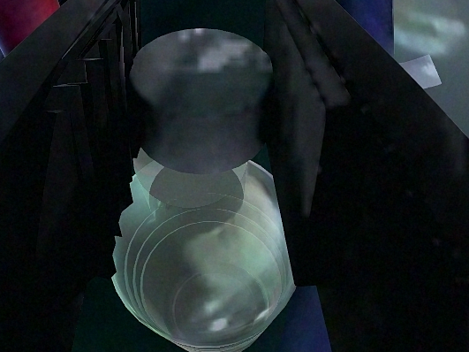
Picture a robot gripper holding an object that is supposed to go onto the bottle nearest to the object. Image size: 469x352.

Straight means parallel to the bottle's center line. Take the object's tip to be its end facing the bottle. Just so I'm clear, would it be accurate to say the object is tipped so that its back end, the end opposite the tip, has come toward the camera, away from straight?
No

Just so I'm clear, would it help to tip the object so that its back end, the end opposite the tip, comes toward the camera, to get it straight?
Yes

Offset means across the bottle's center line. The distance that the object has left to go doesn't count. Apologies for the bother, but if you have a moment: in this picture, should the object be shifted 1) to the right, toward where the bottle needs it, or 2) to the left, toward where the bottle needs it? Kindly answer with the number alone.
2

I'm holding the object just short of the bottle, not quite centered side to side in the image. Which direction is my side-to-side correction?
Leftward.

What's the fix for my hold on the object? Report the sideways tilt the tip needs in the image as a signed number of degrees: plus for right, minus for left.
3°

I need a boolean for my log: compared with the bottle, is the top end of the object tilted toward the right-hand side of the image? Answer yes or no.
yes

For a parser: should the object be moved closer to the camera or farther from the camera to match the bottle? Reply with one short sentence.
It should be moved closer to the camera.
